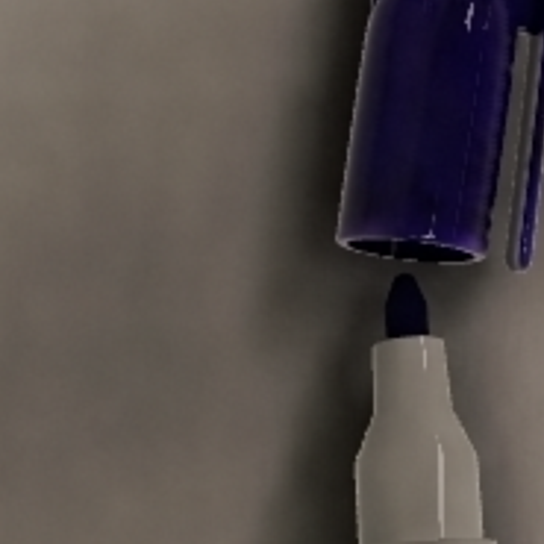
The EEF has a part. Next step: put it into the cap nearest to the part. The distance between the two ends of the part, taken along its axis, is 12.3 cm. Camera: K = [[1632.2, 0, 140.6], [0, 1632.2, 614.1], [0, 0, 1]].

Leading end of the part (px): (403, 272)
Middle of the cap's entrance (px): (410, 250)
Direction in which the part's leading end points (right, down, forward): [-0.05, -1.00, 0.05]
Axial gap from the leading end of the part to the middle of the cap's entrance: 2.3 mm
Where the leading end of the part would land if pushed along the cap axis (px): (406, 249)

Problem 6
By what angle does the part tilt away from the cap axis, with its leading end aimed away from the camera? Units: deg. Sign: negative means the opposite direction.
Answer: 6

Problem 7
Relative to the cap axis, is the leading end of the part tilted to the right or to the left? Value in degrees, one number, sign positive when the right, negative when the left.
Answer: -12
